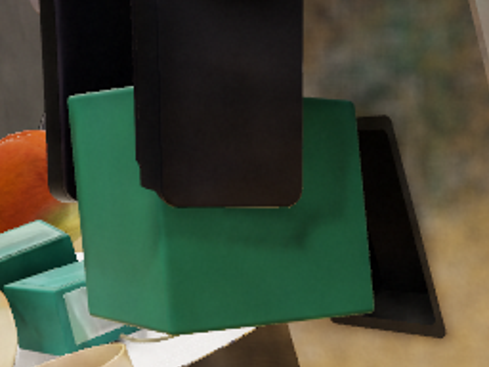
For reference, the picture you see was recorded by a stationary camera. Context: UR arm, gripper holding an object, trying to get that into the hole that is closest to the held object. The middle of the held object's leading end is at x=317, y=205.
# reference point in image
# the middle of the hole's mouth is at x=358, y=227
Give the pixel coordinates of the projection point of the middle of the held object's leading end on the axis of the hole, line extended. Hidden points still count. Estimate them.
x=313, y=243

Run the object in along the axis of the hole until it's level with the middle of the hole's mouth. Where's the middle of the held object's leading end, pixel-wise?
x=362, y=191

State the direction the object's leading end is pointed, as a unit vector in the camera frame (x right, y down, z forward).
[0.74, -0.08, 0.67]

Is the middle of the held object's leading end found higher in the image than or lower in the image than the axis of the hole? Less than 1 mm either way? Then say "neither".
higher

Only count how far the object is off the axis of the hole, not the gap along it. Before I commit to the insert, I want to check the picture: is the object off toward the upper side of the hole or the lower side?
It's off toward the upper side in the picture.

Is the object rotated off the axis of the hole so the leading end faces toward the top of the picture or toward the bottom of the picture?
down

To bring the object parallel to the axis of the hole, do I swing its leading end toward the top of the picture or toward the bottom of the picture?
up

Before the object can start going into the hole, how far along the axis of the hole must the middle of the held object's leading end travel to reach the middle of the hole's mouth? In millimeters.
10.7 mm

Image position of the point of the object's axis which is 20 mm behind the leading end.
x=210, y=203

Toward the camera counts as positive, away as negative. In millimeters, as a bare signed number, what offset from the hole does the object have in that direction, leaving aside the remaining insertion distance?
3.5

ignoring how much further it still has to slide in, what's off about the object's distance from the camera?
it's too close
